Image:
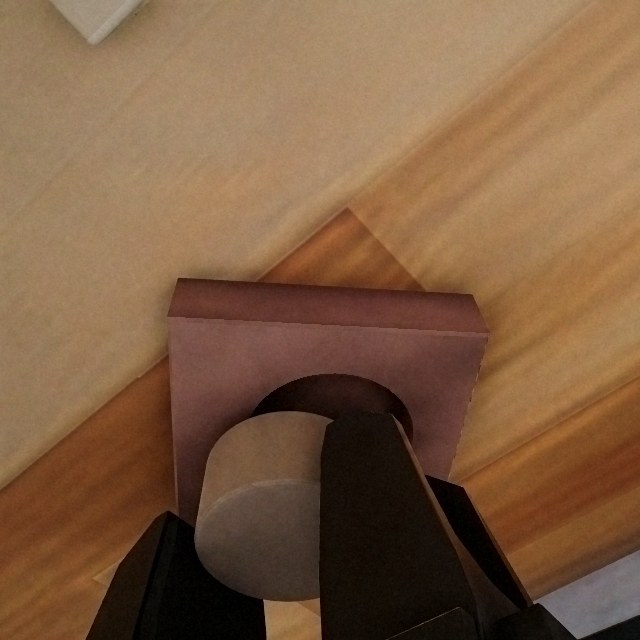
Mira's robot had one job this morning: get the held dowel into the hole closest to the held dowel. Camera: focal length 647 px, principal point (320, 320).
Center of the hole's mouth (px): (329, 439)
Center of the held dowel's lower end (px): (290, 472)
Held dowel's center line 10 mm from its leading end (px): (288, 521)
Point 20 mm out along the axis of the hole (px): (337, 541)
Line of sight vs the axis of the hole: 44°

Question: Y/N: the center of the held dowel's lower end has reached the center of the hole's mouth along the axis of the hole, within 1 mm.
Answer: No
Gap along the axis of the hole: 3.4 mm
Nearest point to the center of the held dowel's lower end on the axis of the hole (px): (330, 454)
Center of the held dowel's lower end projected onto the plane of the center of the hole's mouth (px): (290, 457)
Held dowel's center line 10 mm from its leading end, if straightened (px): (290, 522)

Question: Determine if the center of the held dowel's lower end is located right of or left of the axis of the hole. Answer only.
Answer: Left

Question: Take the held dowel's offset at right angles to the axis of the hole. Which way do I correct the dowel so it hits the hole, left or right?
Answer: right

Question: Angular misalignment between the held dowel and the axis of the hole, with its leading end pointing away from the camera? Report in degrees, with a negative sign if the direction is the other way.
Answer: 1

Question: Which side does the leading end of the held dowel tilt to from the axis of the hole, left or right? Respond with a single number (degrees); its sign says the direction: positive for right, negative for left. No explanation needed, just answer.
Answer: 1

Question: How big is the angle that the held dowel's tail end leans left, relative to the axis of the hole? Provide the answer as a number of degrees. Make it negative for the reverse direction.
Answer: 1

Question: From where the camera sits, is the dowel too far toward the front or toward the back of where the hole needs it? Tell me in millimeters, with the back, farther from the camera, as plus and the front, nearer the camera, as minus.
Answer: +3.6 mm

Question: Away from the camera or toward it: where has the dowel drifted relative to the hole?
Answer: Away from it
